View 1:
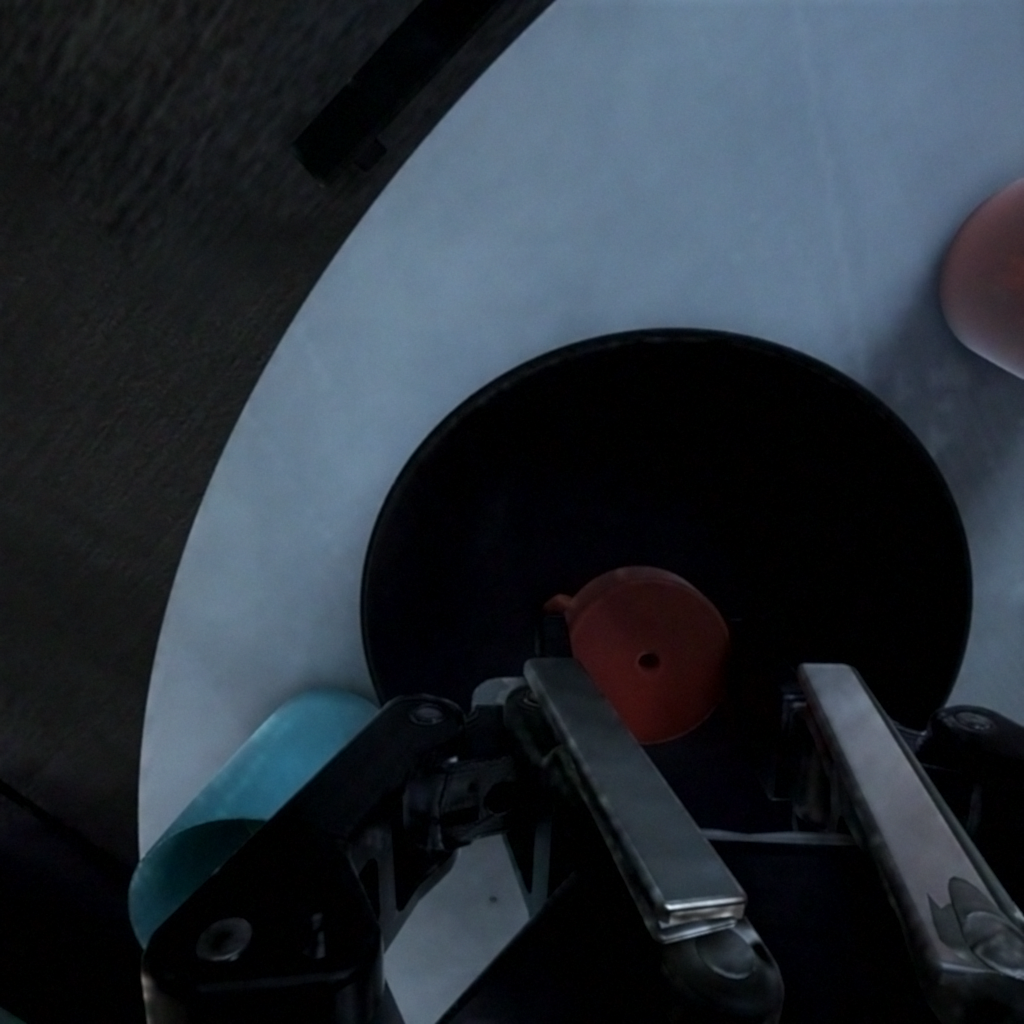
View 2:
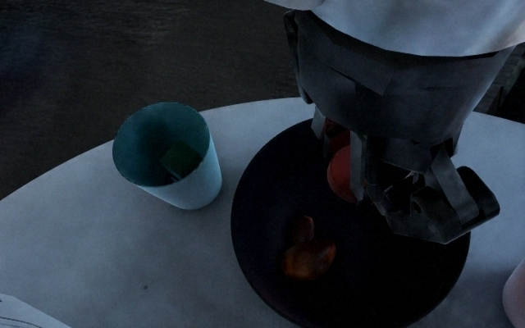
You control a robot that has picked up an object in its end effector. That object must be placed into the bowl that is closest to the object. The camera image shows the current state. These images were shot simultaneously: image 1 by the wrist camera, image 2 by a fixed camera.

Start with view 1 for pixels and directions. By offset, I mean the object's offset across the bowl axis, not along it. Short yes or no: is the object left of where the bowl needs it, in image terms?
Yes
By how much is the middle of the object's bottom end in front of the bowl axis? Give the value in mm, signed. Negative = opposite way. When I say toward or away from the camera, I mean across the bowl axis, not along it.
16.0
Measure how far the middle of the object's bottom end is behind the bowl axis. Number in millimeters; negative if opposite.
-16.0
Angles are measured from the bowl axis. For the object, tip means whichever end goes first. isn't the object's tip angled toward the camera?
no
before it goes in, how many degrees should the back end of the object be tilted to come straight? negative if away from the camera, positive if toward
-9.4°
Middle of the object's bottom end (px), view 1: (635, 644)
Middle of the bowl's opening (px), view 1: (653, 635)
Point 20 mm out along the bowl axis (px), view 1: (663, 673)
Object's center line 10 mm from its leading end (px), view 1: (644, 658)
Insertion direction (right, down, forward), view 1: [0.06, -0.33, 0.94]
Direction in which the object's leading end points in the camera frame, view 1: [-0.03, -0.14, 0.99]
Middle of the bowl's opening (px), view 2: (344, 213)
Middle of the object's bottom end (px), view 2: (354, 177)
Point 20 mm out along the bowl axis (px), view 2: (344, 203)
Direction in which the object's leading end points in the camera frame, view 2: [-0.05, 0.44, 0.90]
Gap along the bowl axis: 30.7 mm
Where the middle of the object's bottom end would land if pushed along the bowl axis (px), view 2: (353, 193)
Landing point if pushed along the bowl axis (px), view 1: (624, 588)
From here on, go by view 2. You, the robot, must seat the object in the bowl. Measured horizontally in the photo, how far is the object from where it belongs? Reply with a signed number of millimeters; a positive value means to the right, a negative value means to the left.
+6.1 mm
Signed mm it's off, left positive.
-6.1 mm
